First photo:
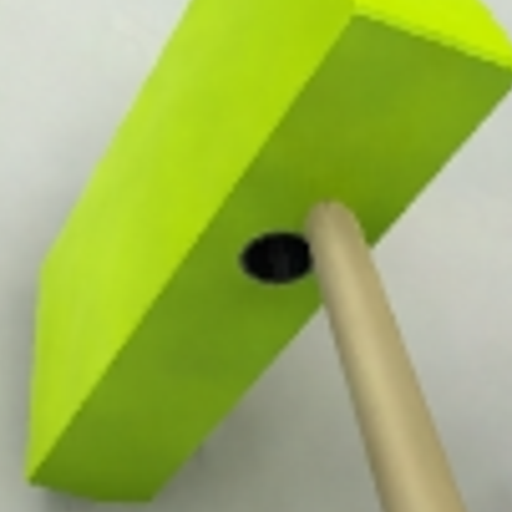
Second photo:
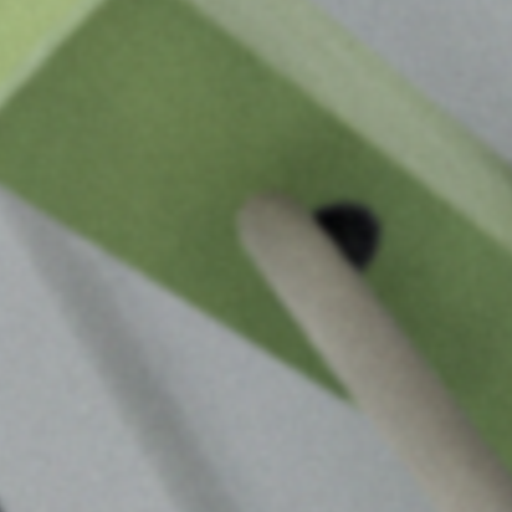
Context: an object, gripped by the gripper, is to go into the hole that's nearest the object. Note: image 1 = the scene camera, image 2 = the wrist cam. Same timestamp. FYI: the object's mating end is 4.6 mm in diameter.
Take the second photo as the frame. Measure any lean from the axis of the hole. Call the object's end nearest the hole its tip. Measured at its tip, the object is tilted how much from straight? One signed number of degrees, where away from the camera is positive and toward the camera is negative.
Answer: +1.9°
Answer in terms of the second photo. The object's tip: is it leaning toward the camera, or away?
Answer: away
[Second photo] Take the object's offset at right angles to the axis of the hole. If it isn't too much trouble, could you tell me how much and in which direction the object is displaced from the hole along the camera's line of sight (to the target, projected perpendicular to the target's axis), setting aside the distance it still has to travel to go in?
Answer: 7.7 mm toward the camera
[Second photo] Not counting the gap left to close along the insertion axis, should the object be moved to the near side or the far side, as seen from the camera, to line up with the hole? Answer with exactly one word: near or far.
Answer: far
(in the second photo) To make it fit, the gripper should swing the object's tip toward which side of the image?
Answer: Left
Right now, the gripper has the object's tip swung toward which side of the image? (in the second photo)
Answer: Right
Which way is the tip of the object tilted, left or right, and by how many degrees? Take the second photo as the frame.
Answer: Right, 1.9 degrees
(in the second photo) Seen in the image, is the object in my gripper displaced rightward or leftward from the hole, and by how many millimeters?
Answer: Leftward, 1.7 mm
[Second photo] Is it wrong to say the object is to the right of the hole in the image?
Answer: Yes
